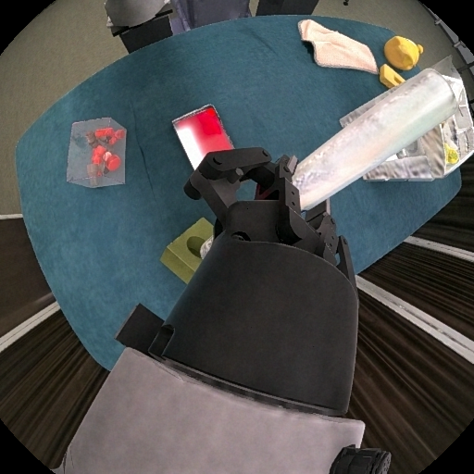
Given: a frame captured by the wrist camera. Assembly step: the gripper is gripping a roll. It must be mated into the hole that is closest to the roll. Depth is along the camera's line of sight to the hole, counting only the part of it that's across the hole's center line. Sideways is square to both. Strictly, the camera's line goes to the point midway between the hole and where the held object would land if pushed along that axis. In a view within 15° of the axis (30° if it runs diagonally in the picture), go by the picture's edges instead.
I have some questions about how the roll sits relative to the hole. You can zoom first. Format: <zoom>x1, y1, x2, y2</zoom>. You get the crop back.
<zoom>130, 200, 230, 300</zoom>
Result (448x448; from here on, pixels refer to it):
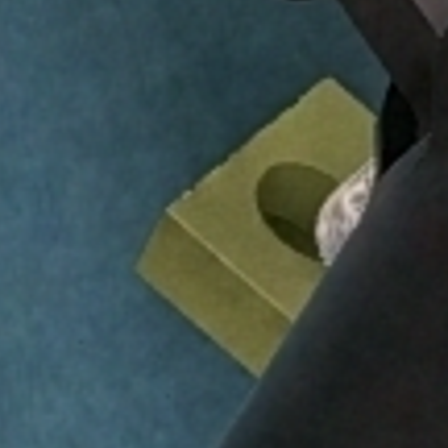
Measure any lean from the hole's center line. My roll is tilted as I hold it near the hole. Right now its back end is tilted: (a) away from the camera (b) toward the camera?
b
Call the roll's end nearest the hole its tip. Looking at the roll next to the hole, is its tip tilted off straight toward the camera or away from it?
Its tip is tilted off away from the camera.
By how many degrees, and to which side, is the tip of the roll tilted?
8° to the left
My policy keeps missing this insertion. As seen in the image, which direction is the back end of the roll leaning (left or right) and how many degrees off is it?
Right, 8 degrees
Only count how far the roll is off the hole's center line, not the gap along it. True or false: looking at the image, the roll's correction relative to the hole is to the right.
False
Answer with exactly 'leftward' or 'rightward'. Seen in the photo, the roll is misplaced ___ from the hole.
rightward
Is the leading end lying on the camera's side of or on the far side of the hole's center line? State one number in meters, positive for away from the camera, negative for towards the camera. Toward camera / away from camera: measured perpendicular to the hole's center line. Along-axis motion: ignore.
-0.003
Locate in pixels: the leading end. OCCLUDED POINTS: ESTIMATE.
(366, 242)
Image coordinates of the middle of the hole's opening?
(311, 210)
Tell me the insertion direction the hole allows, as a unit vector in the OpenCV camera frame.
[-0.55, 0.61, 0.57]
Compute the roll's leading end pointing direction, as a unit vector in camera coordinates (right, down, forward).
[-0.58, 0.41, 0.71]
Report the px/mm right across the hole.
3.3
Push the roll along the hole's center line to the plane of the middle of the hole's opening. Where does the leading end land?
(356, 254)
